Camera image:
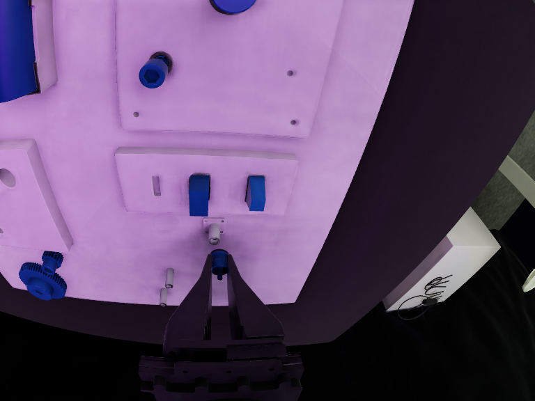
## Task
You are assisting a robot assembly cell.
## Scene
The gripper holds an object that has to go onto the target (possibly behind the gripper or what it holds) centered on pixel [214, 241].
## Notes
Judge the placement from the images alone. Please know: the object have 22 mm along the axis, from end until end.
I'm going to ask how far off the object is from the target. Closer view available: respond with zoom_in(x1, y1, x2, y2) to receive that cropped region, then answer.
zoom_in(180, 220, 280, 320)
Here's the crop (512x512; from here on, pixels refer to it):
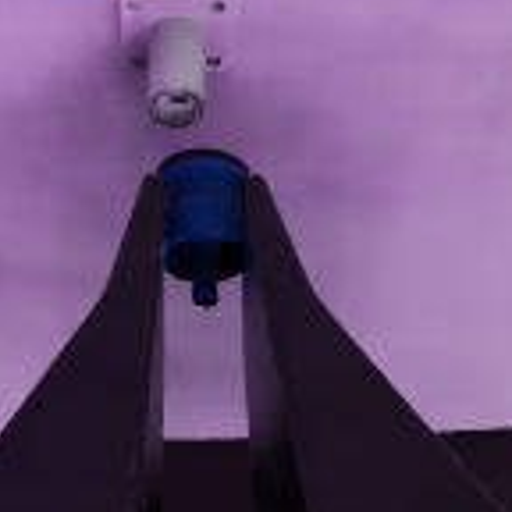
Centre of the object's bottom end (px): (202, 175)
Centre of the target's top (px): (176, 110)
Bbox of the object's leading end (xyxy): [154, 145, 251, 204]
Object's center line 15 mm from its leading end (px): (204, 260)
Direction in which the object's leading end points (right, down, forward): [-0.13, -0.66, 0.74]

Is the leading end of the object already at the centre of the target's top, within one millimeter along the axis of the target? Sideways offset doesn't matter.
No
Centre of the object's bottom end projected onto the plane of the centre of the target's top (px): (201, 131)
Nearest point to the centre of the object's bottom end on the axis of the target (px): (177, 154)

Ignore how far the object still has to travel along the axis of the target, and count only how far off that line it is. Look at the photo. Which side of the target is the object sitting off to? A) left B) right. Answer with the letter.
B

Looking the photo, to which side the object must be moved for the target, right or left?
Left

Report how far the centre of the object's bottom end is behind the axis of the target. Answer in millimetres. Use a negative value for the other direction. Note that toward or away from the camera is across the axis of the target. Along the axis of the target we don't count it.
5
